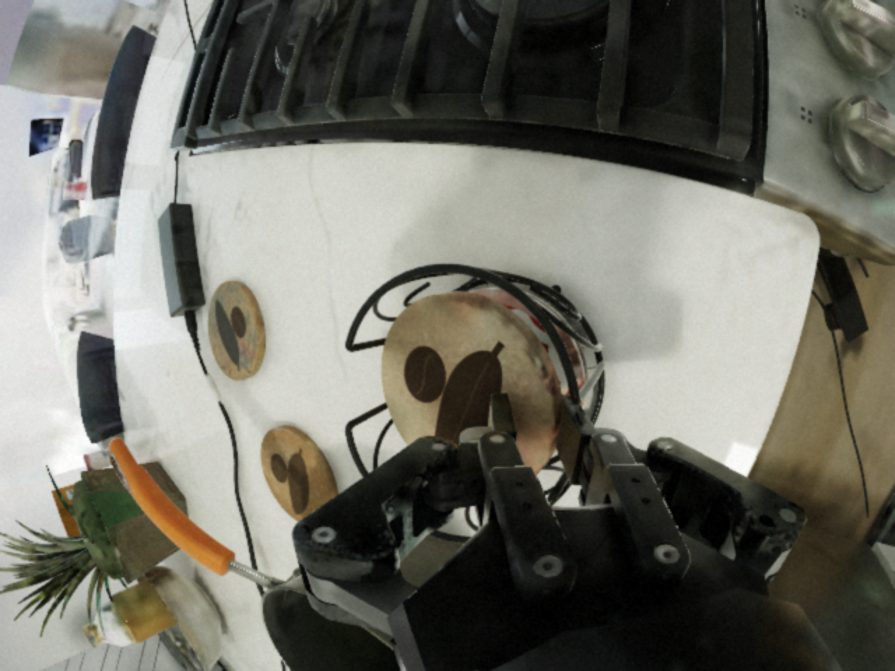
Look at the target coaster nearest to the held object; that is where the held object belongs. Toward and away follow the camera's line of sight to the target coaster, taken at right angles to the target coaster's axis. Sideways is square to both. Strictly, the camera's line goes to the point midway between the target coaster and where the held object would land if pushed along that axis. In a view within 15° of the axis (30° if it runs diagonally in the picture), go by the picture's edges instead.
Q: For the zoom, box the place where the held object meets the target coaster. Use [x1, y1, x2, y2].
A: [350, 240, 660, 550]
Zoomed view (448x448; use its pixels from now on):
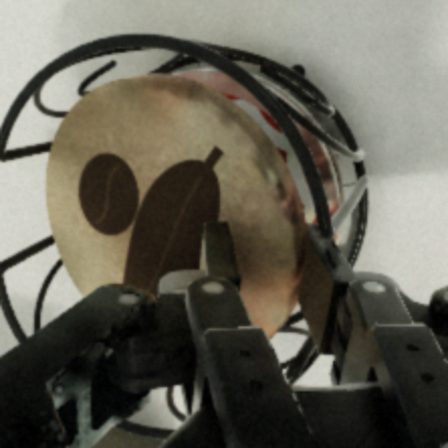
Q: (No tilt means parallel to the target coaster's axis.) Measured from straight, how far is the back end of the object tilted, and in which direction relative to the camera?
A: 12°, away from the camera
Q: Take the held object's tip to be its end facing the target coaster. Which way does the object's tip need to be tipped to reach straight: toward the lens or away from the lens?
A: Away from the lens, by 12°.
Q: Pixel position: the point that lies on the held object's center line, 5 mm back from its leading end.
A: (160, 228)
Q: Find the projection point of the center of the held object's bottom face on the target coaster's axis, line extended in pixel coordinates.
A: (169, 227)
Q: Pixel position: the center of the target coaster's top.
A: (203, 207)
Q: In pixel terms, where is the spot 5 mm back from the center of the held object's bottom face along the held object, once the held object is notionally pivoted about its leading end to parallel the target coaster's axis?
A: (162, 227)
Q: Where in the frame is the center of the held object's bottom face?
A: (169, 223)
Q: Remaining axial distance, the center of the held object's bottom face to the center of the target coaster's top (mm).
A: 28.7 mm
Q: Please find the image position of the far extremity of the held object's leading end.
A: (86, 270)
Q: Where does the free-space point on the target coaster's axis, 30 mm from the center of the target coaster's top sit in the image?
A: (168, 228)
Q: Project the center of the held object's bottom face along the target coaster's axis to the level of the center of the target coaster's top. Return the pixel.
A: (203, 204)
